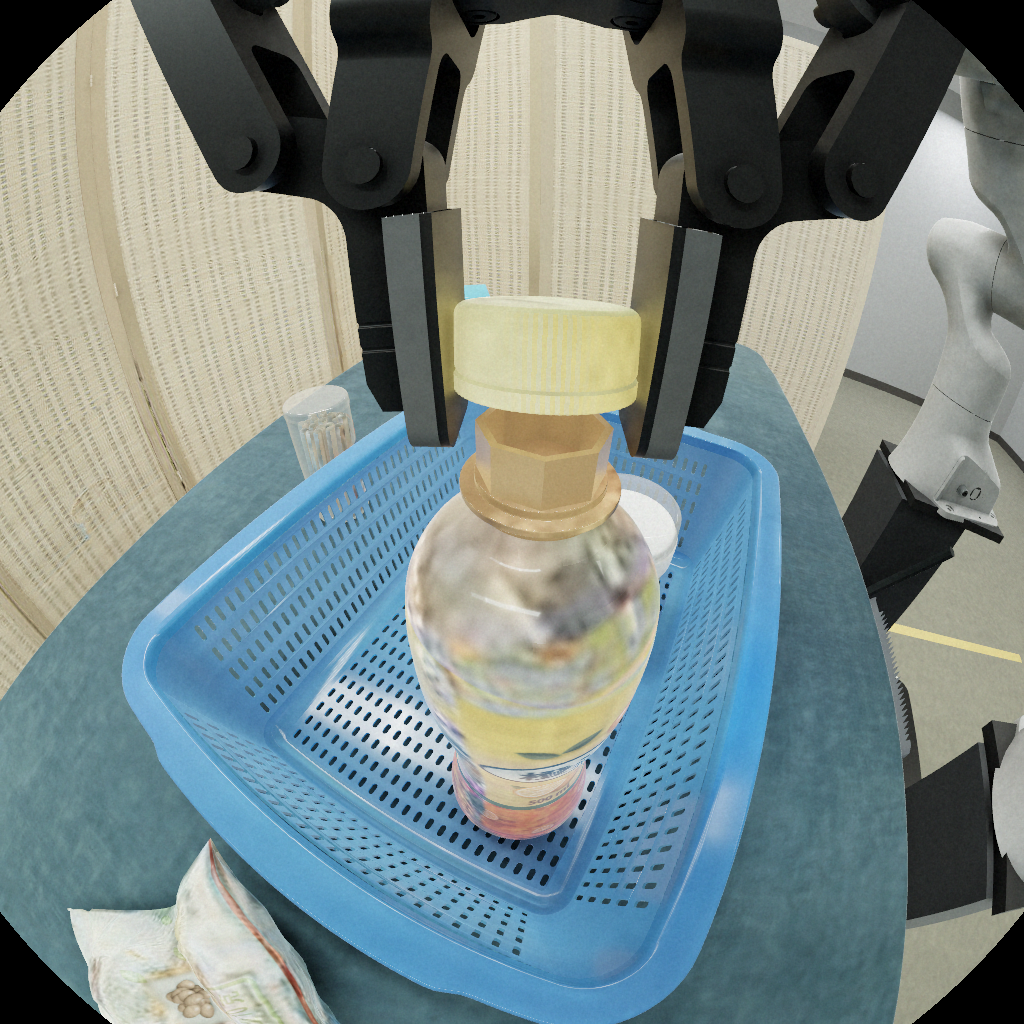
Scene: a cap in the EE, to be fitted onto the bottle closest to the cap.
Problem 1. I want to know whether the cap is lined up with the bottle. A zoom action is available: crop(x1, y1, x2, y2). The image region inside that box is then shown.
crop(380, 220, 670, 510)
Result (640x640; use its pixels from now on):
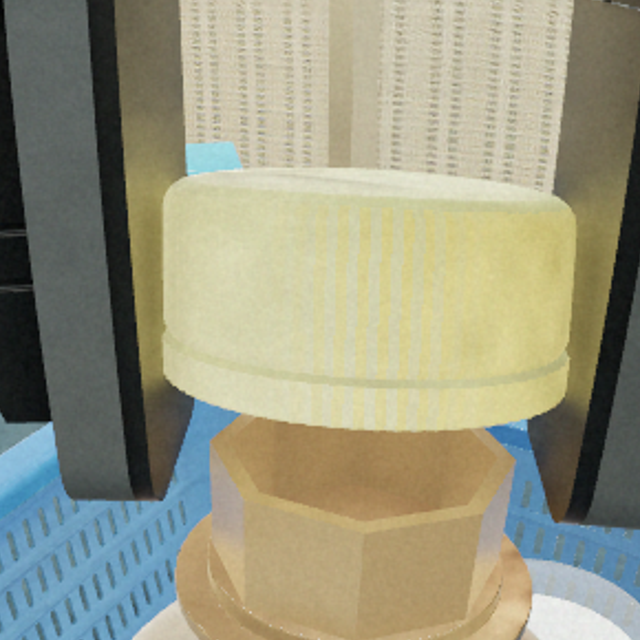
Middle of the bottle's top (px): (362,448)
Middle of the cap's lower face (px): (364,367)
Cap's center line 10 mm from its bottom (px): (371,237)
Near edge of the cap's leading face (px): (359,431)
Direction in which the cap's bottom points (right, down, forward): [-0.02, 0.85, 0.52]
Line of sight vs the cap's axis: 75°
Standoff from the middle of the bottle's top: 8.1 mm
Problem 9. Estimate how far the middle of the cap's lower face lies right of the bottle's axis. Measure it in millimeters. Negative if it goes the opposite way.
-0.3
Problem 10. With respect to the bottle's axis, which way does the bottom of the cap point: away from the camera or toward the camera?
Toward
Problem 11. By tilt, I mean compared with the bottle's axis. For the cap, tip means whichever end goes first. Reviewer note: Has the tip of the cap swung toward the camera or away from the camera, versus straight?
The tip has swung 9° toward the camera.
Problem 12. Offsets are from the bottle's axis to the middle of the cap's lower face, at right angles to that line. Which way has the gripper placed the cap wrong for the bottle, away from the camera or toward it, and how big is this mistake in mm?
Toward the camera, 1.9 mm.
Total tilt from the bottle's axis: 9°
